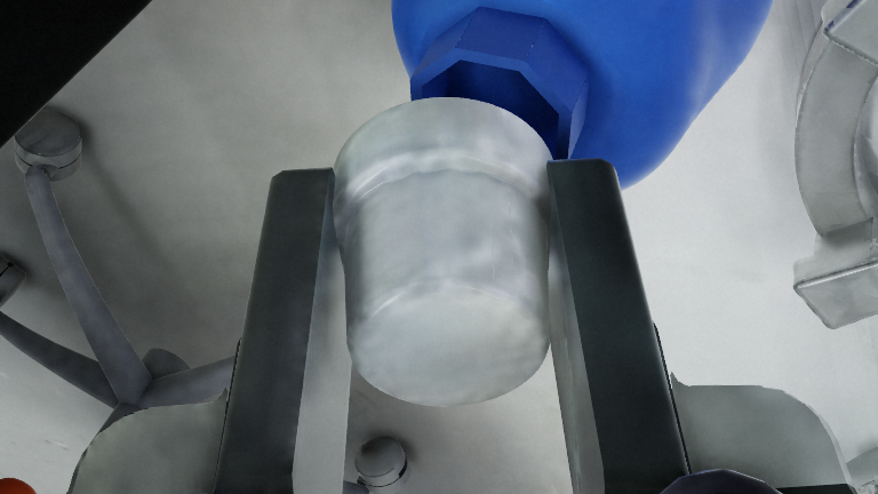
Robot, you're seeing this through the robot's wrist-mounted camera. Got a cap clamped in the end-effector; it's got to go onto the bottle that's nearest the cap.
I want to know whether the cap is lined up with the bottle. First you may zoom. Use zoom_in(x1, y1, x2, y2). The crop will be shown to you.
zoom_in(210, 0, 640, 430)
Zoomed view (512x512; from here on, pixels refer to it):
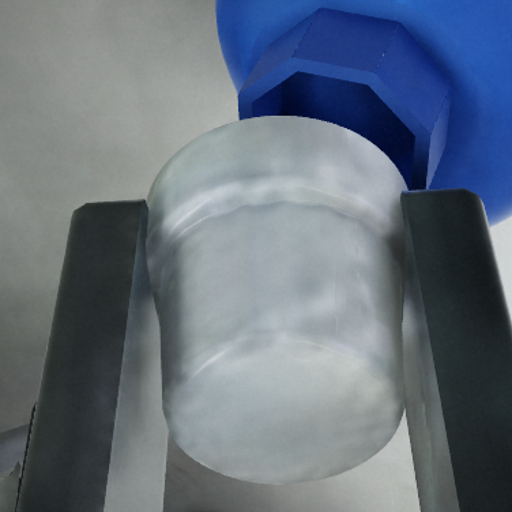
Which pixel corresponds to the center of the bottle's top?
(330, 146)
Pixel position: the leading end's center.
(278, 219)
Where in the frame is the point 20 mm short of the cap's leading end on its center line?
(284, 386)
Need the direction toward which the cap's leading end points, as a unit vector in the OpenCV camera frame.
[-0.02, -0.73, 0.69]
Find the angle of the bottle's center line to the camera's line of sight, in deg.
43°
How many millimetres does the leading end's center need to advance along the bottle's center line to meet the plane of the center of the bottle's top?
6.3 mm
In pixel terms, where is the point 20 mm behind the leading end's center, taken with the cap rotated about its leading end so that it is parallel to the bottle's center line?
(193, 376)
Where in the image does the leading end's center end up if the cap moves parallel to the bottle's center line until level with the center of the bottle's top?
(300, 177)
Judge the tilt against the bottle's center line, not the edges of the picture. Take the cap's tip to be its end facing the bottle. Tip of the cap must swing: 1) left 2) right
2
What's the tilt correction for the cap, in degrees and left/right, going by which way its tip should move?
20° right
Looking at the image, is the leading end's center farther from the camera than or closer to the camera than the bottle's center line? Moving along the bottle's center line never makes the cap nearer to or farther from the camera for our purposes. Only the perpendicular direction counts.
farther
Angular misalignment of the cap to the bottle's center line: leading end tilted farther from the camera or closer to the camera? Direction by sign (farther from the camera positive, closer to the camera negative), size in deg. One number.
8
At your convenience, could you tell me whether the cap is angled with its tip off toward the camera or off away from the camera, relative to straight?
Away
